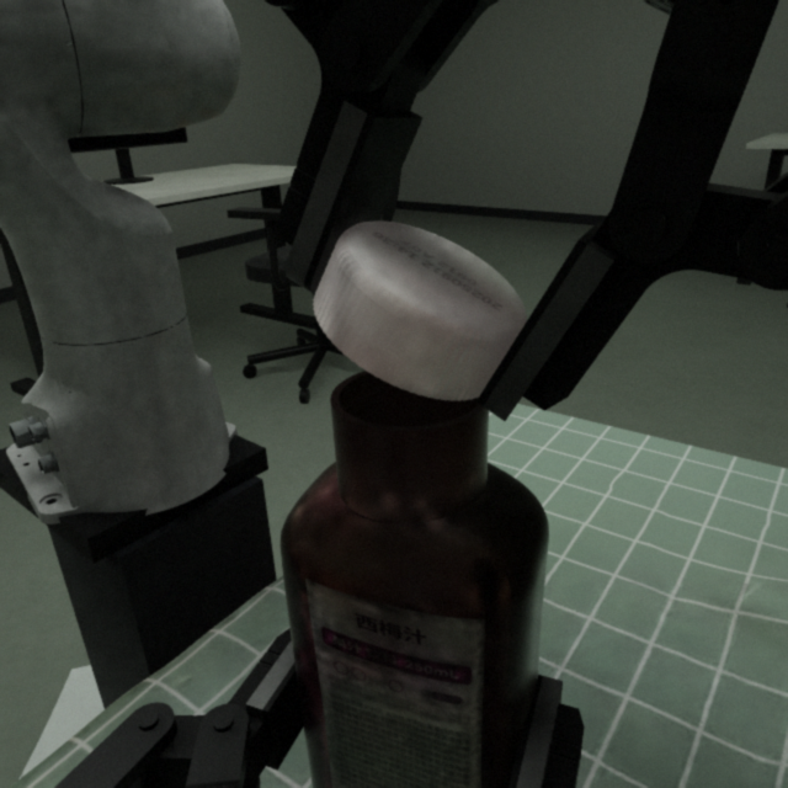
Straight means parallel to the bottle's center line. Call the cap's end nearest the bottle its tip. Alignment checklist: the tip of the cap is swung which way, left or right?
left
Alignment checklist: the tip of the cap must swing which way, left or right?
right
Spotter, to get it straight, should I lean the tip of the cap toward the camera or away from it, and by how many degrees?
Toward the camera, 10°
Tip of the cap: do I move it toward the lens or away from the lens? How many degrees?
Toward the lens, 10°
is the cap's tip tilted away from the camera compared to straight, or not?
yes
